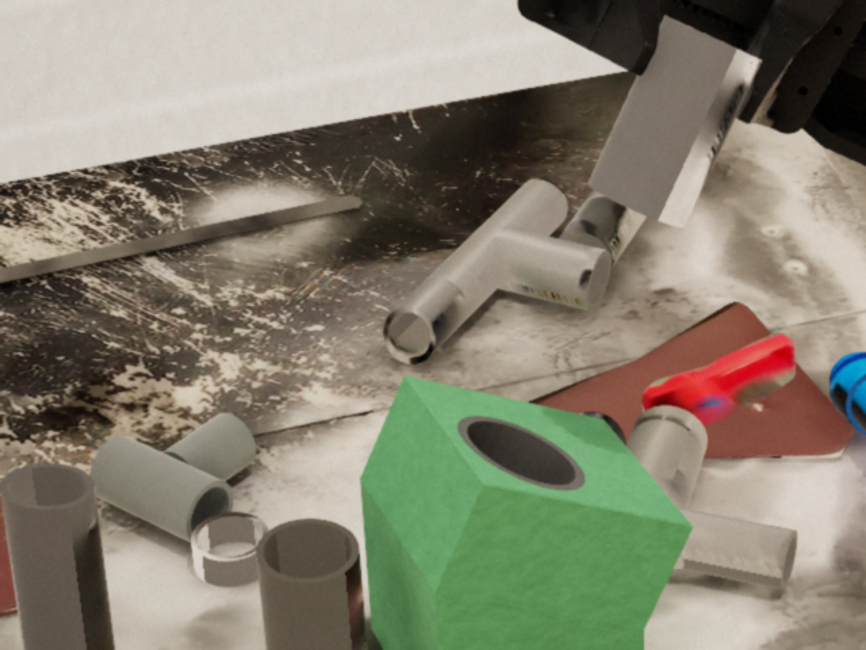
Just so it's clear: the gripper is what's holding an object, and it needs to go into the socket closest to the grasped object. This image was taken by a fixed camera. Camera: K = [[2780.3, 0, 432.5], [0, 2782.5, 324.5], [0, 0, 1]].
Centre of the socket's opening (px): (522, 452)
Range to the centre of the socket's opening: 89.0 cm
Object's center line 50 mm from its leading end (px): (703, 60)
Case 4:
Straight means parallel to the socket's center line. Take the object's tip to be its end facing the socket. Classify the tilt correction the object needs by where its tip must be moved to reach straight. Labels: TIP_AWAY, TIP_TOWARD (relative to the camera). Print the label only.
TIP_AWAY
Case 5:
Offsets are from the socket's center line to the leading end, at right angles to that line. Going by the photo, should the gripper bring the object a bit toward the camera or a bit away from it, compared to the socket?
A bit toward the camera, 11.1 mm.
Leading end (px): (636, 206)
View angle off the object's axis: 85°
